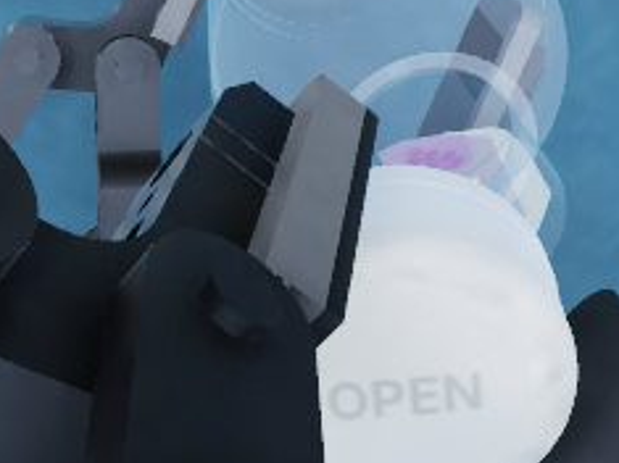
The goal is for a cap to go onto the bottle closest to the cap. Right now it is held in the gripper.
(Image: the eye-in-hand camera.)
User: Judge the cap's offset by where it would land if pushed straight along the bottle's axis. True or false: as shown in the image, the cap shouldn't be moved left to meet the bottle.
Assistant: True

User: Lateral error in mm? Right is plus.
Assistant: -11.0 mm

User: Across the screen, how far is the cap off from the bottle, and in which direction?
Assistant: 11.0 mm to the left

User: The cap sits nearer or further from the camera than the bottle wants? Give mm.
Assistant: Nearer, 4.8 mm.

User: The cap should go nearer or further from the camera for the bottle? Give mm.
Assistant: Further, 4.8 mm.

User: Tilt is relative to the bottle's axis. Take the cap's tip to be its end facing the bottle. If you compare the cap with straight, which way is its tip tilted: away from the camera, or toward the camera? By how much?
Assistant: Away from the camera, 9 degrees

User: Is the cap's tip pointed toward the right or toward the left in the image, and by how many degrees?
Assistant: Toward the right, 6°
